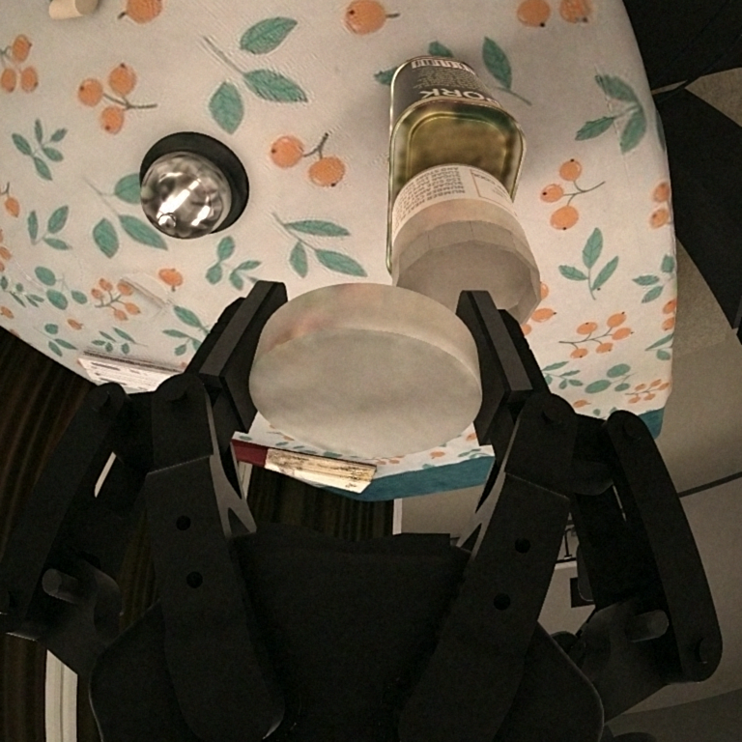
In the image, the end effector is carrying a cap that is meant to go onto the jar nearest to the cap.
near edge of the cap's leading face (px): (347,282)
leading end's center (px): (367,366)
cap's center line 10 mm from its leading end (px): (364,400)
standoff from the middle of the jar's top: 30.6 mm
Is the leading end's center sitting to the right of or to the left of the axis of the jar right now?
left
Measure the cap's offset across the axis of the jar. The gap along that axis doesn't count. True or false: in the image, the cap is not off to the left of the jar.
False
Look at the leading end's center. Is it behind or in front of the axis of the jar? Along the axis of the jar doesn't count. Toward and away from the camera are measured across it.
in front
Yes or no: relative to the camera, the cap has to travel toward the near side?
No
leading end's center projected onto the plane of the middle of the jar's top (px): (372,281)
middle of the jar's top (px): (468,301)
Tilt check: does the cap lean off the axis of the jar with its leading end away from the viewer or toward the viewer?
away
